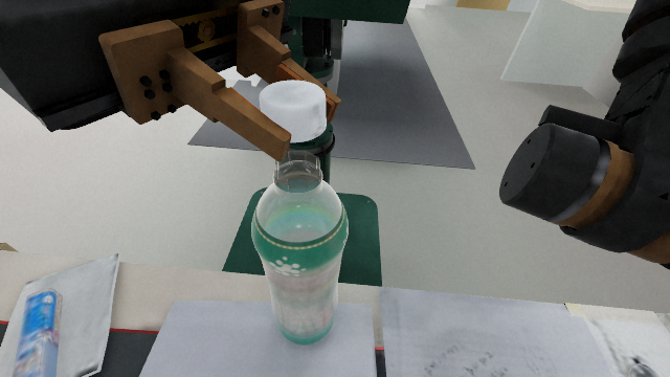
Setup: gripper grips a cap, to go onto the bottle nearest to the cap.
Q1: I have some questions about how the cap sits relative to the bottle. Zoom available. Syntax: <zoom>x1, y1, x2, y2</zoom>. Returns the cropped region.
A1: <zoom>240, 80, 380, 220</zoom>
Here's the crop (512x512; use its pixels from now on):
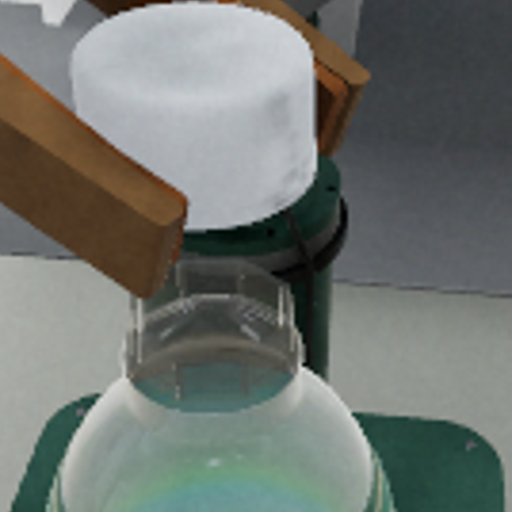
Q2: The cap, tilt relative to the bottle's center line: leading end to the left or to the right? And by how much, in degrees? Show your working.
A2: Leading end at (201, 165)
10 mm back along its center line: (196, 94)
If it were straight, that would be at (197, 94)
The difference has a component of 0.9 px to the left
At about 8.09 px/mm, that's 0.9 / 8.09 = 0.1 mm
Its rear end leans asin(0.1 / 10) = 1° that way, so its leading end points to the right
Answer: 1 deg right
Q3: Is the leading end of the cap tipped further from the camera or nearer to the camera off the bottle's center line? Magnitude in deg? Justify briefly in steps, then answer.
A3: Leading end at (201, 165)
10 mm back along its center line: (196, 94)
If it were straight, that would be at (197, 94)
The difference has a component of 0.0 px nearer to the camera
At about 3.9 px/mm, that's 0.0 / 3.9 = 0.0 mm
Its rear end leans asin(0.0 / 10) = 0° that way
Answer: 0 deg
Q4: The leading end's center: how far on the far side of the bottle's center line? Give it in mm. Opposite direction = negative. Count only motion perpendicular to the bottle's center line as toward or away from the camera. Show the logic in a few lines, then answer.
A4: Leading end at (201, 165), bottle at (210, 306)
Gap along the axis ≈ 20.2 mm
Pushed straight on, it lands at (208, 285)
Its miss has a component of 20.9 px further from the camera
Scale that way ≈ 4.35 px/mm
Offset = 20.9 / 4.35 = 4.8 mm
Answer: 4.8
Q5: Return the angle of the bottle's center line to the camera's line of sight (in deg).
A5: 51
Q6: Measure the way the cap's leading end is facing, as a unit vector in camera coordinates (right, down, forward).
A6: [-0.04, 0.71, 0.70]
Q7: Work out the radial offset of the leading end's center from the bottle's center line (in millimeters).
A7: 4.8
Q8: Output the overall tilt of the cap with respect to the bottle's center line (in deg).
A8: 1
